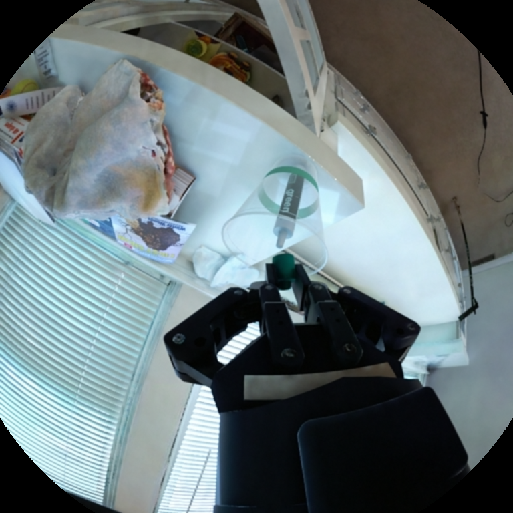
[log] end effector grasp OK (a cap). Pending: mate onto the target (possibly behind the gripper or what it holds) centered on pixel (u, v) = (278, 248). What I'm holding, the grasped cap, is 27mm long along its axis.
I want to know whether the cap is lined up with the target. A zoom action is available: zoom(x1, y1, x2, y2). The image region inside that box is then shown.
zoom(230, 220, 330, 320)
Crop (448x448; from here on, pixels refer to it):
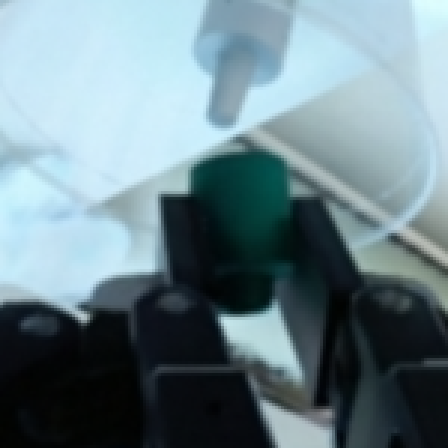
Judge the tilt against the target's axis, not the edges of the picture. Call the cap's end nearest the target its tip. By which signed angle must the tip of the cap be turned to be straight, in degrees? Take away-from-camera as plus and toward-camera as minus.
+8.8°
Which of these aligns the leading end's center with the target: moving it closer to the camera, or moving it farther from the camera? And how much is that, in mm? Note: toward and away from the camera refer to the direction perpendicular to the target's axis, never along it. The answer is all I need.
4.5 mm closer
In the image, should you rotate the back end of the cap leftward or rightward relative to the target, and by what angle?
Leftward, 16.3°
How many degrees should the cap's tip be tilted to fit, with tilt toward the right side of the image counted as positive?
16.3°
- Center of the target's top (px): [219, 127]
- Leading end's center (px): [237, 166]
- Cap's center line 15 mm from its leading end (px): [241, 244]
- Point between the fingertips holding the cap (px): [235, 242]
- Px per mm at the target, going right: 5.5
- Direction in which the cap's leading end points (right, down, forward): [0.00, -0.94, 0.34]
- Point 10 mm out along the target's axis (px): [206, 173]
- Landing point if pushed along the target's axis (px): [242, 146]
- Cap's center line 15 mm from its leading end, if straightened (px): [219, 237]
